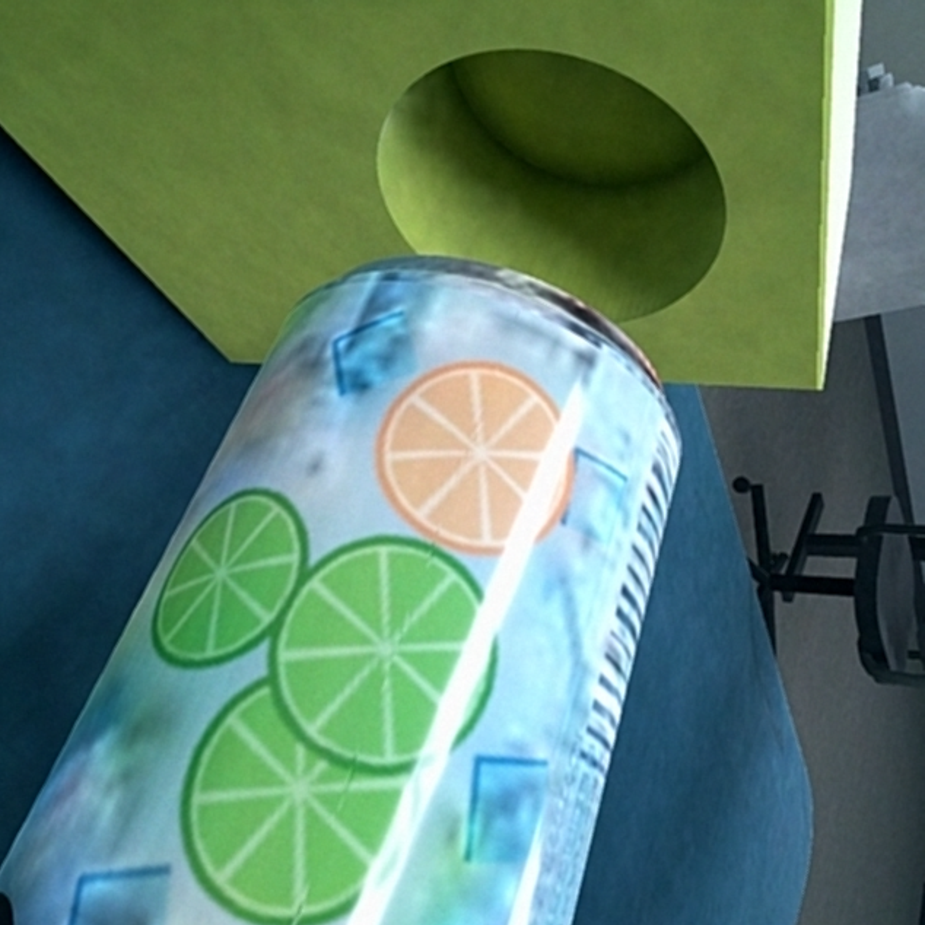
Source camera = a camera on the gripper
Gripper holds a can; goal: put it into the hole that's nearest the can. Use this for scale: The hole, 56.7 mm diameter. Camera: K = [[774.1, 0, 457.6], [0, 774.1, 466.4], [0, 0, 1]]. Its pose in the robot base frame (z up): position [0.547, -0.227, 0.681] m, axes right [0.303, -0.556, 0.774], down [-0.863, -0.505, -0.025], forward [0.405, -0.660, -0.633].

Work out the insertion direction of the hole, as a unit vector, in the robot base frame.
[1.00, 0.00, 0.00]

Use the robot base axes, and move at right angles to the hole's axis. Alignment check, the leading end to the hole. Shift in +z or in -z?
-z

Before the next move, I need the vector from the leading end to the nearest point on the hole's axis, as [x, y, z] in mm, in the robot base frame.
[0.0, -2.0, -2.6]

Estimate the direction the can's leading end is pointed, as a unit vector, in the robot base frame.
[1.00, -0.01, 0.01]

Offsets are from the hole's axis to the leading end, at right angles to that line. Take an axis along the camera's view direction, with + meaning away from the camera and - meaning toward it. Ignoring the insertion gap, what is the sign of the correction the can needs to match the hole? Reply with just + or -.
+

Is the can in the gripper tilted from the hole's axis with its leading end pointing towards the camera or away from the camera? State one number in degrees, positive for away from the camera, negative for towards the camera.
0

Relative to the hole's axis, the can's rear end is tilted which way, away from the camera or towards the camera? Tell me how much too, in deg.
0 deg
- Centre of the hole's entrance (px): (542, 213)
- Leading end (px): (487, 379)
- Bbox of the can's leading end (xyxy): [319, 250, 668, 470]
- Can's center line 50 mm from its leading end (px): (355, 736)
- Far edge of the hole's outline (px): (508, 312)
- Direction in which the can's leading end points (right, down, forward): [0.32, -0.86, 0.40]
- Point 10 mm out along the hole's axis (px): (526, 259)
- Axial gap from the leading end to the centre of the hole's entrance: 34.6 mm
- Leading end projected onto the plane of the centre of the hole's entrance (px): (550, 200)
